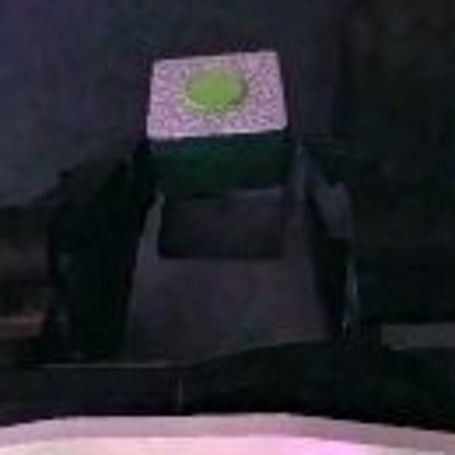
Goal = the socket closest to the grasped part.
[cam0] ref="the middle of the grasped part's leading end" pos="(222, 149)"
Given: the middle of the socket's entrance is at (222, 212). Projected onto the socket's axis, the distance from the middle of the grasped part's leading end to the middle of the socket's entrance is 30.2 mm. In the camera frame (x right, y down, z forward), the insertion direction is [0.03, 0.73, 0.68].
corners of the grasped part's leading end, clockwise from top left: (163, 116), (278, 106), (291, 188), (158, 198)
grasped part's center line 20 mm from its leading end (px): (216, 95)
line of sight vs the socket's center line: 45 degrees
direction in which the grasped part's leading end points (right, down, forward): [0.09, 0.73, 0.68]
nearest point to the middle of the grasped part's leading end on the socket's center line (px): (220, 142)
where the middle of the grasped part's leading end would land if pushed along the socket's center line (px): (225, 219)
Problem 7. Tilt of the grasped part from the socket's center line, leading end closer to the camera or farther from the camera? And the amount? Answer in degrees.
0 degrees
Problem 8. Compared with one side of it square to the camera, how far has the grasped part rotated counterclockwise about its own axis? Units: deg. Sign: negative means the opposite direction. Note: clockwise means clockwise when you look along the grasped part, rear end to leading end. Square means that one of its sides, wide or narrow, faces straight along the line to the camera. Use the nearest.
-3
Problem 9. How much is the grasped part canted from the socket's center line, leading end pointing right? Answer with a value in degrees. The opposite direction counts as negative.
3
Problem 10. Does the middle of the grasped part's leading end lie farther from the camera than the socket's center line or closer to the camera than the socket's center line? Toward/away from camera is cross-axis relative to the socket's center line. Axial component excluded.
closer
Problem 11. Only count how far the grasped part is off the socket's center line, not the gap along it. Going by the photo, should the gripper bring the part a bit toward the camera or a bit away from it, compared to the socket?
A bit away from the camera, 3.3 mm.
